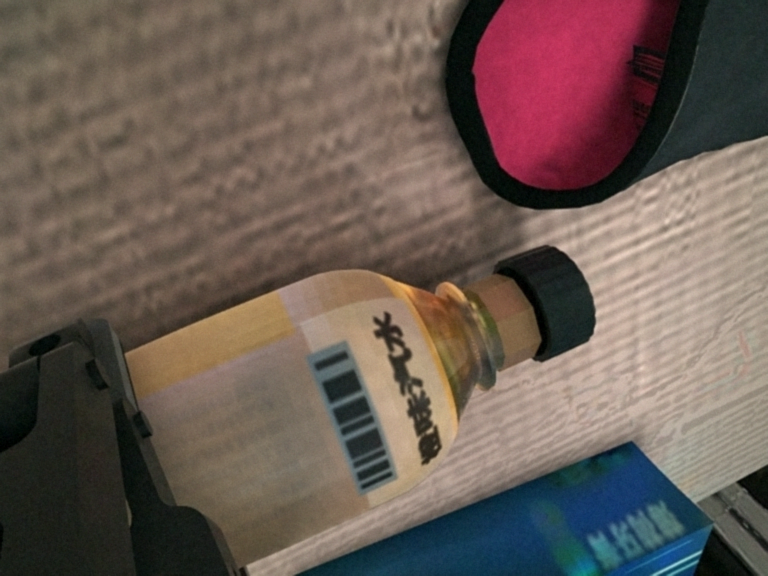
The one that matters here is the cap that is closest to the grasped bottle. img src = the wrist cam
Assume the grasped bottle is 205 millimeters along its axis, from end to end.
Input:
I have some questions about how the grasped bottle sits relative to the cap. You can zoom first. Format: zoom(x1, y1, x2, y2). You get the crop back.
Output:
zoom(220, 120, 670, 570)
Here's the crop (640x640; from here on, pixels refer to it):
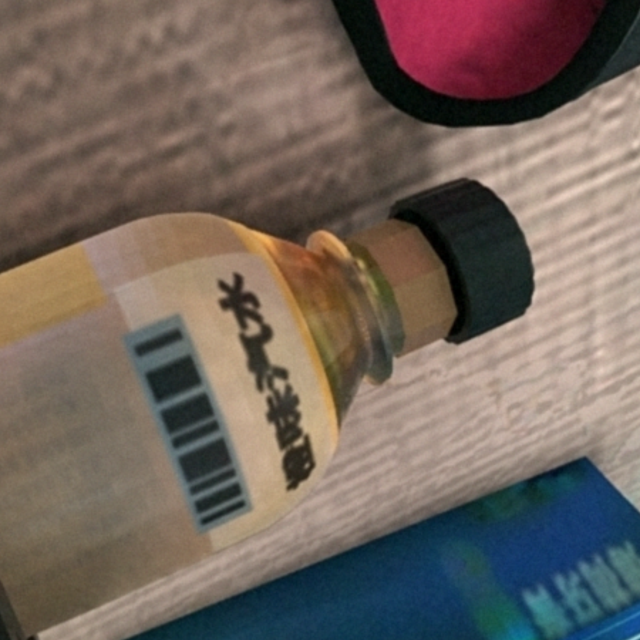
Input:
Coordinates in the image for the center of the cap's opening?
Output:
(426, 271)
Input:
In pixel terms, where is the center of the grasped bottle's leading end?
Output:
(419, 276)
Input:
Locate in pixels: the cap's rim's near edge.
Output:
(453, 261)
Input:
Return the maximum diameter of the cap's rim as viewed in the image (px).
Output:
138
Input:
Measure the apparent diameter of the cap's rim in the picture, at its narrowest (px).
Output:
53
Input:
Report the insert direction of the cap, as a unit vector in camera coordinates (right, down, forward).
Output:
[0.92, -0.35, 0.19]
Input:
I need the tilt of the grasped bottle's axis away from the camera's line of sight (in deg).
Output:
66.9
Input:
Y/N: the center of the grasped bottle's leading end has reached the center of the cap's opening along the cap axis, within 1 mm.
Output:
yes
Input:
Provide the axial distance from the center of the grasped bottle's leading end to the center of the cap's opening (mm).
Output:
1
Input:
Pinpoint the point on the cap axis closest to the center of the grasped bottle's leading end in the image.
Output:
(422, 273)
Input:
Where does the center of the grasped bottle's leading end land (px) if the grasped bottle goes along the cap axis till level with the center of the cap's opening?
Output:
(423, 275)
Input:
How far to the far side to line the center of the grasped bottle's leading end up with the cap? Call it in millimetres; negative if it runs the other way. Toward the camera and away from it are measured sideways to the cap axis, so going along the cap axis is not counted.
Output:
-2
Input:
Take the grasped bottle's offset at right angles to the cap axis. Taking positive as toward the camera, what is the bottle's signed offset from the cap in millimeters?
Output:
-2 mm
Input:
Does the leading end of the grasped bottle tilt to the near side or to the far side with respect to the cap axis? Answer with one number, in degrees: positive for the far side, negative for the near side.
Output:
1.1
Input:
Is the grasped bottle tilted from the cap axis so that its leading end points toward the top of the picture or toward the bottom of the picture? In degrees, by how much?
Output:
1.1 degrees up
